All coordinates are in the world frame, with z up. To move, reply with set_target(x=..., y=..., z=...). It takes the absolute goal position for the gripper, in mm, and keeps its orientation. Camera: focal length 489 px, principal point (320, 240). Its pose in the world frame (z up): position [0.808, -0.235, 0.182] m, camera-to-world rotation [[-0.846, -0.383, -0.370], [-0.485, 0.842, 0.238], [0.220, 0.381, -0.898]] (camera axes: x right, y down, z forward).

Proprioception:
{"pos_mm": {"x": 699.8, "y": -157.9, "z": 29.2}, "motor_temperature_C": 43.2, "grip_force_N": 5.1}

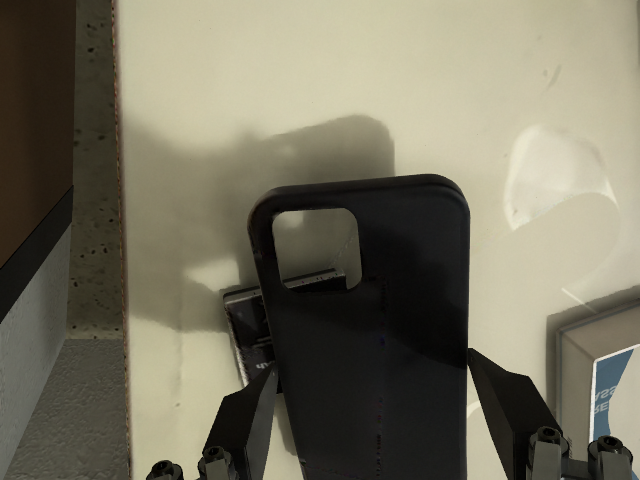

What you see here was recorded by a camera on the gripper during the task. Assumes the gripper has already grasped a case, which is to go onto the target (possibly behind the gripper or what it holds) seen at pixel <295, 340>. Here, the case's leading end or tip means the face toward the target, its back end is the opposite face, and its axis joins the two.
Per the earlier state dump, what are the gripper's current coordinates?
{"x": 699.8, "y": -157.9, "z": 29.2}

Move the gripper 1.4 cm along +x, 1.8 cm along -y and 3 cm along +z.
set_target(x=713.8, y=-175.9, z=59.2)

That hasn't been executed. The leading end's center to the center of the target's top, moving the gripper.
set_target(x=724.9, y=-144.2, z=12.3)
